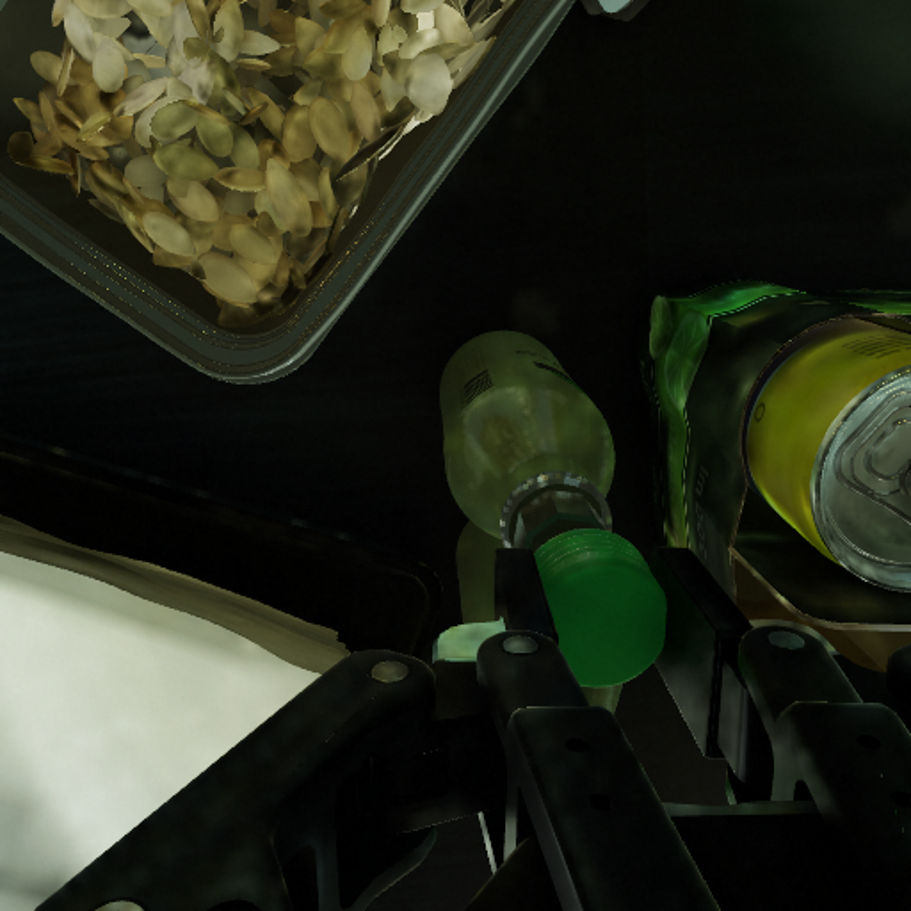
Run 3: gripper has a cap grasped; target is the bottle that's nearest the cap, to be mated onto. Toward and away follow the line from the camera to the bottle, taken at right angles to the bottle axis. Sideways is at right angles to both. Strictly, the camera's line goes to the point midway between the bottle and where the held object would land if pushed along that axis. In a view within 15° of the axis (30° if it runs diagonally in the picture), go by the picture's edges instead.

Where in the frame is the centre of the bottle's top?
[568, 556]
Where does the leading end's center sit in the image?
[583, 587]
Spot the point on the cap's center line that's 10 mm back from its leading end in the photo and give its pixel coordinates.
[593, 607]
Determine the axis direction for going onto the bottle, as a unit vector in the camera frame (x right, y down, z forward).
[-0.04, -0.29, 0.96]
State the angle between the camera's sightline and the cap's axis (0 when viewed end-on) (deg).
25°
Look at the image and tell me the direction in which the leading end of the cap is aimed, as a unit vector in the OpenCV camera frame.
[-0.04, -0.24, 0.97]
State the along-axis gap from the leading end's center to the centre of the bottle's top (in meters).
0.0121 m
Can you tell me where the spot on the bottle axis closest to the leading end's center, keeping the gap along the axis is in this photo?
[578, 581]
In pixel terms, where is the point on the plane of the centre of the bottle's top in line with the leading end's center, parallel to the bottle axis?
[573, 562]
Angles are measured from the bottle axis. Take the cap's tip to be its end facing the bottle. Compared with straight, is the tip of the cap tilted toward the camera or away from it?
The tip is tilted 2° away from the camera.
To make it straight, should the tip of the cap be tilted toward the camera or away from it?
The tip should be tilted 2° toward the camera.
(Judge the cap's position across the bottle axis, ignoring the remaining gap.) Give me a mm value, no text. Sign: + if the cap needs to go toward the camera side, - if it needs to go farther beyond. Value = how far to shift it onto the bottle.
1.7
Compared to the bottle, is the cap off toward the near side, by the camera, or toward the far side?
Toward the far side, 1.7 mm.
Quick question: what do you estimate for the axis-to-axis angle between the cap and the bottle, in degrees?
2°
